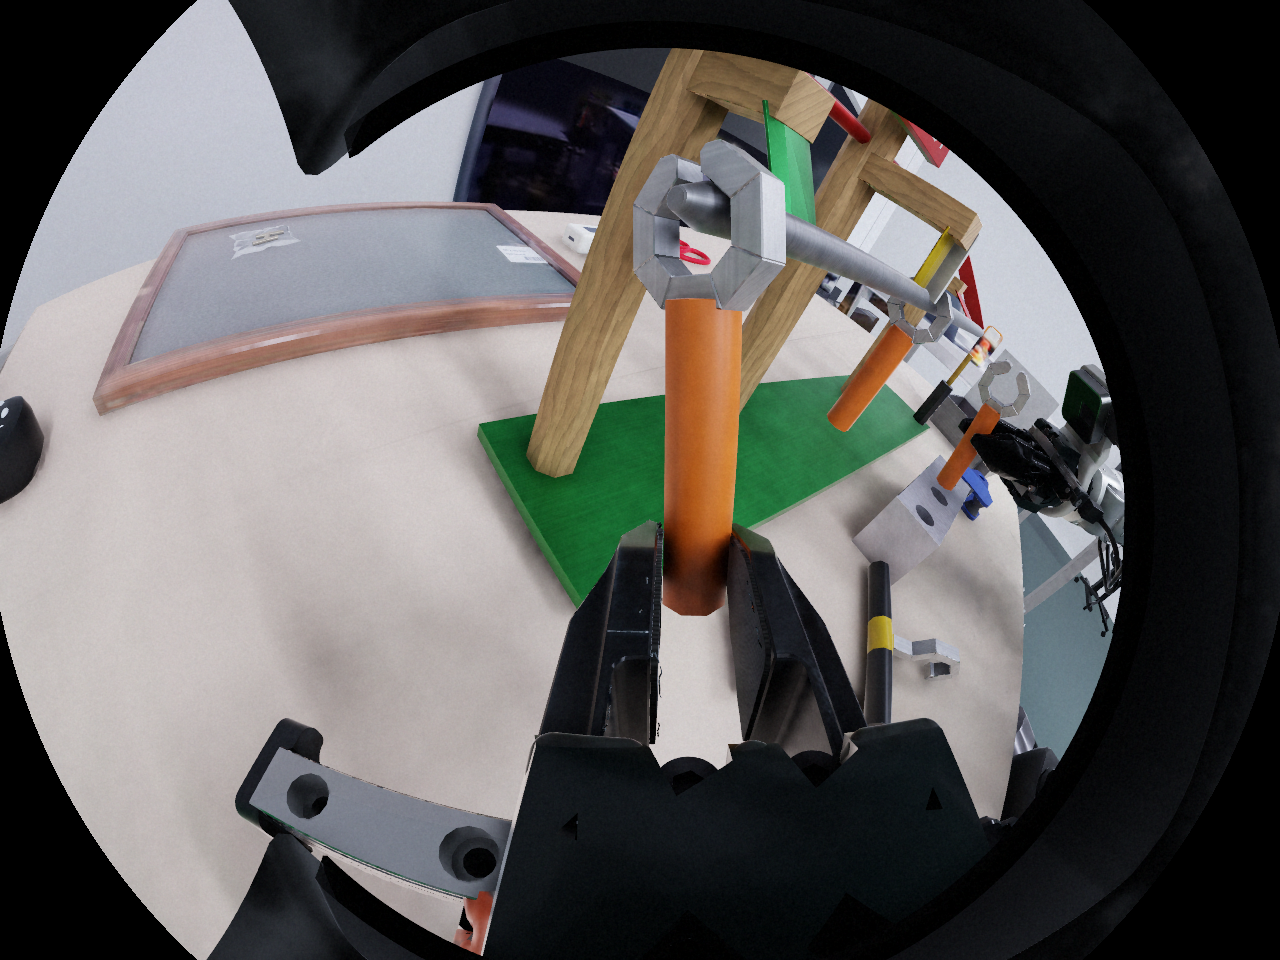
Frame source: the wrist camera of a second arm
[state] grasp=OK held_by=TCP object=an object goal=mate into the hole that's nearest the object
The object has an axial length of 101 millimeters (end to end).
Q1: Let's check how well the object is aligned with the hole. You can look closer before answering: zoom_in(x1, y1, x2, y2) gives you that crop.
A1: zoom_in(910, 440, 1010, 540)
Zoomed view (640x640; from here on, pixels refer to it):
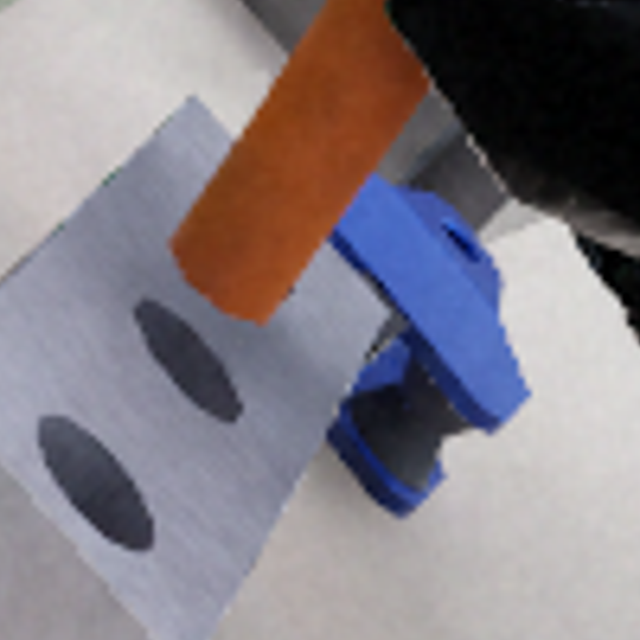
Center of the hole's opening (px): (188, 360)
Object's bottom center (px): (222, 275)
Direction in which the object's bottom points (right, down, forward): [-0.14, 0.72, 0.68]
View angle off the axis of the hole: 71 degrees
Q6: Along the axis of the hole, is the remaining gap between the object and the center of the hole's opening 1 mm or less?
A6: No
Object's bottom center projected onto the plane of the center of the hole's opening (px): (167, 330)
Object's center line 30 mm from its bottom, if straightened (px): (395, 94)
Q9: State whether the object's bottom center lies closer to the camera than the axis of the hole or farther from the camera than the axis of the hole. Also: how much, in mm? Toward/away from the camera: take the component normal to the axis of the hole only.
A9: Can't tell exactly from this view: probably between 1.0 mm closer and 9.0 mm farther. A closer look or another angle would help.
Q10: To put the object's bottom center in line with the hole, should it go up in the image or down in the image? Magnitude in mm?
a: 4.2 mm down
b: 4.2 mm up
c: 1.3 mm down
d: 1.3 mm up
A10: a
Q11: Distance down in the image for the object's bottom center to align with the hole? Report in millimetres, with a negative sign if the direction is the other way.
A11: 4.2
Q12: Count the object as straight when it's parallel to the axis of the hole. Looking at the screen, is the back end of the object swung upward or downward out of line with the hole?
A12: upward
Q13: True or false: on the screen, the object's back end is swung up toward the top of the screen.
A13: True
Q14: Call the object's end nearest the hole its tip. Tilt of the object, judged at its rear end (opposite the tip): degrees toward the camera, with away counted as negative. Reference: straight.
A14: 10°
